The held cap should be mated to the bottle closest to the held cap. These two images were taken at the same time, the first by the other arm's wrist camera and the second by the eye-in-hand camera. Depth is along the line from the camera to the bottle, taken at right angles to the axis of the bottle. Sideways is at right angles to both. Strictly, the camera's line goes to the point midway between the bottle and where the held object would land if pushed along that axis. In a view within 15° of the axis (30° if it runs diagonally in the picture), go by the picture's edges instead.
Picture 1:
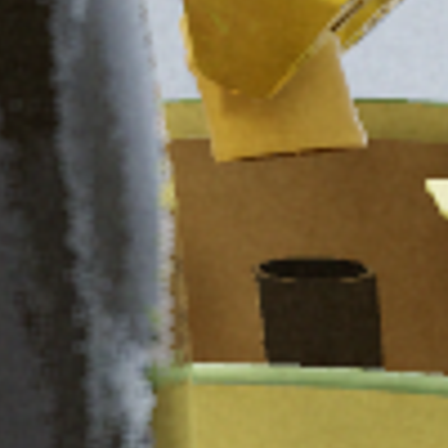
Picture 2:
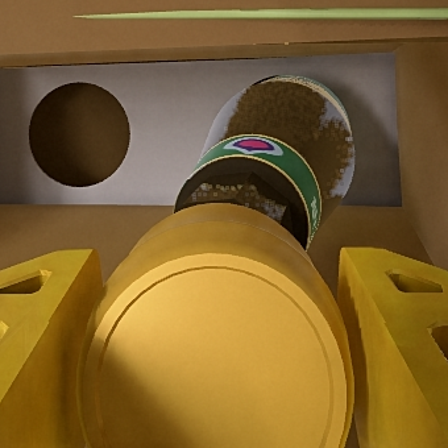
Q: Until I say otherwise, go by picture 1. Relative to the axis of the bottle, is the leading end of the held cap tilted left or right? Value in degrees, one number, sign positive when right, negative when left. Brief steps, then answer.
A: Leading end at (292, 154)
10 mm back along its center line: (279, 110)
If it were straight, that would be at (284, 109)
The difference has a component of 5.0 px left
At about 4.65 px/mm, that's 5.0 / 4.65 = 1.1 mm
Its rear end leans asin(1.1 / 10) = 6° that way, so its leading end points right
=> 6
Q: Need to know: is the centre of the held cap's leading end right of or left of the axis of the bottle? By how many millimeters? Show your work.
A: Leading end at (292, 154), bottle at (313, 268)
Gap along the axis ≈ 25.3 mm
Pushed straight on, it lands at (307, 263)
Its miss has a component of 5.5 px left
Scale that way ≈ 4.49 px/mm
Offset = 5.5 / 4.49 = 1.2 mm
=> Left, 1.2 mm
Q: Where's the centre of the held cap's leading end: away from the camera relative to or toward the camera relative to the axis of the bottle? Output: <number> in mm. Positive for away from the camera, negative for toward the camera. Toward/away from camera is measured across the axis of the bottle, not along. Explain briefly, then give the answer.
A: Picture 1: leading end at (292, 154), bottle at (313, 268)
Picture 2: leading end at (218, 308), bottle at (216, 266)
Let g be the gap along the axis, d the offset away from picture 1's camera, and s the offset to the right in picture 1
s ≈ -1.2 mm
In picture 1 it looks 25.8 mm out along the axis: 0.98 g + 0.22 d = 25.8
In picture 2 it looks 3.6 mm across the axis (right is positive): 0.84 d + 0.55 s = 3.6
Solving: g = 25.2 mm, d = 5.1 mm
=> 5.1
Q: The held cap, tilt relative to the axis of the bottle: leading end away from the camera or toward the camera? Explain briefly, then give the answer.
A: If it were straight, the held cap would be seen about 83° from end-on
It's seen about 92° from end-on
Its rear end leans 92 - 83 = 9° away from the camera, so its leading end points toward the camera
=> Toward
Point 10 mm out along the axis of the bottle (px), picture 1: (307, 224)
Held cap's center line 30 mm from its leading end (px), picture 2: (214, 377)
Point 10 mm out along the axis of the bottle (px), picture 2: (207, 283)
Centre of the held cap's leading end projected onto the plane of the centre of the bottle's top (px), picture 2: (241, 259)
